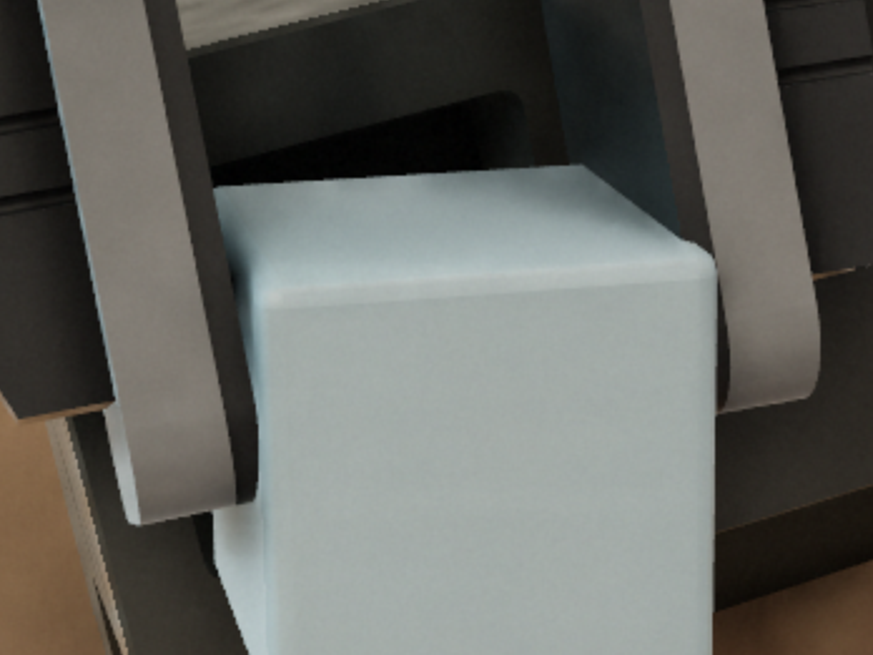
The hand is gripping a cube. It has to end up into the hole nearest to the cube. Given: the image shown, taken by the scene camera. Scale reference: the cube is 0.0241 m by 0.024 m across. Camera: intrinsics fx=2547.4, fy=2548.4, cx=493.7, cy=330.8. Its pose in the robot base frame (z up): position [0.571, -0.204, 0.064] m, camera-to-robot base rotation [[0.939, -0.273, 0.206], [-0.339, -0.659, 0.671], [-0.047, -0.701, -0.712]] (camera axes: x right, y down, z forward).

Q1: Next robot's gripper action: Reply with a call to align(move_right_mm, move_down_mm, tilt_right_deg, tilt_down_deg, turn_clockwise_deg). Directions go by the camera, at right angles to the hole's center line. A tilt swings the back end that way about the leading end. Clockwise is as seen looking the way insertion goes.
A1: align(-0.6, 0.3, 3, 1, -11)

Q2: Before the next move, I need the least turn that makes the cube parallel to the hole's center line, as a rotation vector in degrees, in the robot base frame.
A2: [1, 1, 2]

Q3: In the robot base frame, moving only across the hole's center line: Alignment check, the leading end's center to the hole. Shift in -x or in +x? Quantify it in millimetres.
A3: 0.7 mm -x

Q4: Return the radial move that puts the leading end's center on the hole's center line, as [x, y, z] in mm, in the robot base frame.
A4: [-0.7, -0.1, -0.2]

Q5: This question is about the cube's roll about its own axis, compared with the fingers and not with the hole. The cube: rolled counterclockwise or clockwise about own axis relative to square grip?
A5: Clockwise

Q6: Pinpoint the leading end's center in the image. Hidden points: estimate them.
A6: (403, 367)

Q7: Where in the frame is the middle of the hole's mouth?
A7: (362, 337)

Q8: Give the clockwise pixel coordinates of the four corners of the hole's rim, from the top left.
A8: (110, 193), (519, 85), (594, 469), (209, 584)

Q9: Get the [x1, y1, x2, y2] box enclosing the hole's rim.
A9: [110, 85, 594, 584]

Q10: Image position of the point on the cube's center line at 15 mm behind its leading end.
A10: (458, 443)

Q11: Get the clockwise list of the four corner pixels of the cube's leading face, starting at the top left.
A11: (196, 183), (596, 159), (596, 538), (213, 574)

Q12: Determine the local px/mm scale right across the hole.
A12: 15.5

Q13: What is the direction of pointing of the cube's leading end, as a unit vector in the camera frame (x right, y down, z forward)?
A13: [-0.23, -0.26, 0.94]

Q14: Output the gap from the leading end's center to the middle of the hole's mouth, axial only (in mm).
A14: 8.0

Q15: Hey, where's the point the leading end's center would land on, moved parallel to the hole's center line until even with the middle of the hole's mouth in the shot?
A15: (372, 331)

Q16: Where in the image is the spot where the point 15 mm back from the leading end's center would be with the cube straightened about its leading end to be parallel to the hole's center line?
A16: (472, 446)

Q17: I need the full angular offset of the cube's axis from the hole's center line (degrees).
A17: 3
